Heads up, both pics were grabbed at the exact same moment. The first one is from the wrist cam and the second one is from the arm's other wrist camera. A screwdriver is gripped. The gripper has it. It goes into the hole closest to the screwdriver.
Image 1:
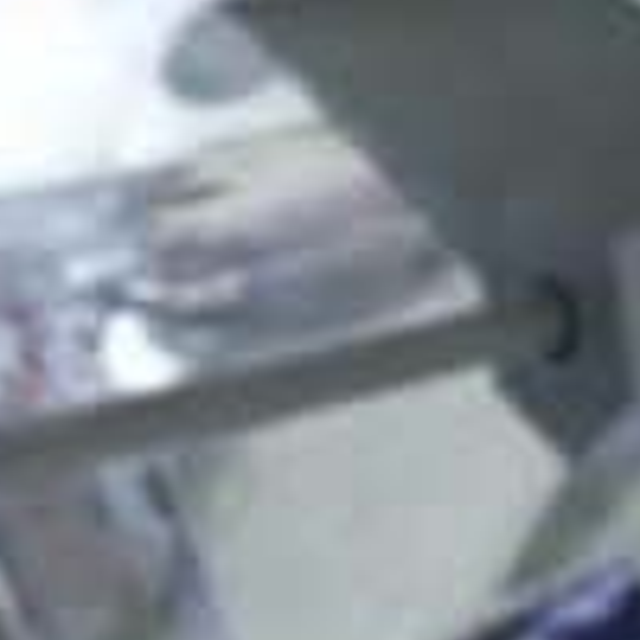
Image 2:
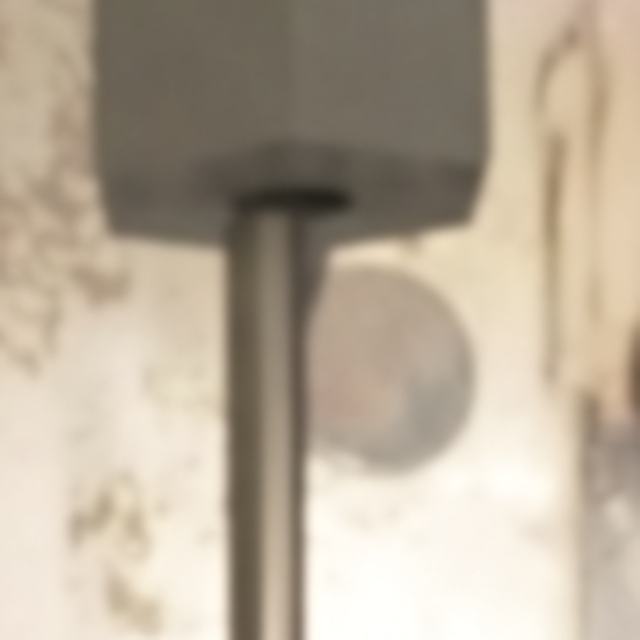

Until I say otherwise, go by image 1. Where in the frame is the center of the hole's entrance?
(550, 317)
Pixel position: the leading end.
(551, 316)
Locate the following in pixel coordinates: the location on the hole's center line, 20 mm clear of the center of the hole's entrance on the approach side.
(334, 369)
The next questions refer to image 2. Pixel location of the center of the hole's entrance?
(291, 204)
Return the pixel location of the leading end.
(264, 220)
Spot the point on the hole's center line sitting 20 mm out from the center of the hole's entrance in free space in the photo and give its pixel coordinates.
(297, 553)
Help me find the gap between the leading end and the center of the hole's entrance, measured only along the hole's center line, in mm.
1.4
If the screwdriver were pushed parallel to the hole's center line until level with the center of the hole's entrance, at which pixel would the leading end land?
(264, 195)
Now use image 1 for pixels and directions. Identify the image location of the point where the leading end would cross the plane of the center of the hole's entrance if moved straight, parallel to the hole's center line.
(565, 313)
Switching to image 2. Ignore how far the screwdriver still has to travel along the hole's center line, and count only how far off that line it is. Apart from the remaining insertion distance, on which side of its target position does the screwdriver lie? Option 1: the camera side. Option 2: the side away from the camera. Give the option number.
1
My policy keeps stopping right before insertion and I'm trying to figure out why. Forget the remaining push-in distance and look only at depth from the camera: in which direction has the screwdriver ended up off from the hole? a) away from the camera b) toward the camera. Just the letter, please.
b
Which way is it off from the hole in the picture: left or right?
Left
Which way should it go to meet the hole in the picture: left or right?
Right
